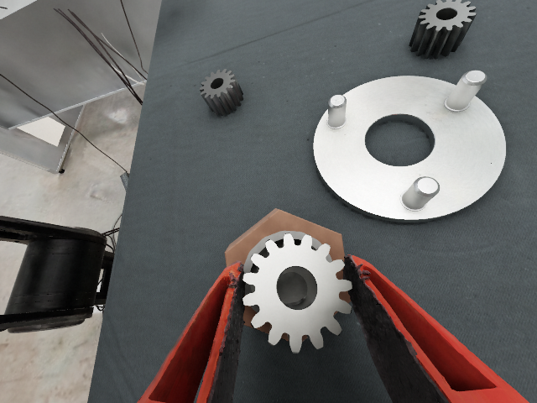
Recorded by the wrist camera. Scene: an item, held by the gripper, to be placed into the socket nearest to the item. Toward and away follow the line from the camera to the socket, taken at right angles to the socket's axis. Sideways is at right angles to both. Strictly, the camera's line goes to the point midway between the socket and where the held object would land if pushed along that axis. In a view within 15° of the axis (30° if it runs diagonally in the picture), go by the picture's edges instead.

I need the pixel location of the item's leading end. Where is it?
(291, 288)
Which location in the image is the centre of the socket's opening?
(289, 277)
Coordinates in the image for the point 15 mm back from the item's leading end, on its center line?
(294, 287)
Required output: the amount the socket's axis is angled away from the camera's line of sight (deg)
21°
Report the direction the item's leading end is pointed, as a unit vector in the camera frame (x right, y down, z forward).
[0.03, 0.38, 0.92]
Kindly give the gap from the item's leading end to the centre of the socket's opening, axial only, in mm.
13 mm
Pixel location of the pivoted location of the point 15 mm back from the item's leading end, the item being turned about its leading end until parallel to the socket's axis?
(297, 302)
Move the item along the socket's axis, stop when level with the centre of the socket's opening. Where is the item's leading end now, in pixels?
(288, 278)
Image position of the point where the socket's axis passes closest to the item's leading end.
(293, 286)
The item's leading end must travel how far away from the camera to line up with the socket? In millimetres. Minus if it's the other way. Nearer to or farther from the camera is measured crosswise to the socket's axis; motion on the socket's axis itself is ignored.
0
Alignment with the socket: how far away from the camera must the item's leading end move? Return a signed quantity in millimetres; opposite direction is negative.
0
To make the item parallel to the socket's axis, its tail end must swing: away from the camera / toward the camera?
Away
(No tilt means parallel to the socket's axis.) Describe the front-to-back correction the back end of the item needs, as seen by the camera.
Leaning away from the camera
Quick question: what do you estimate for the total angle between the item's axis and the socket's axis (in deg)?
23°
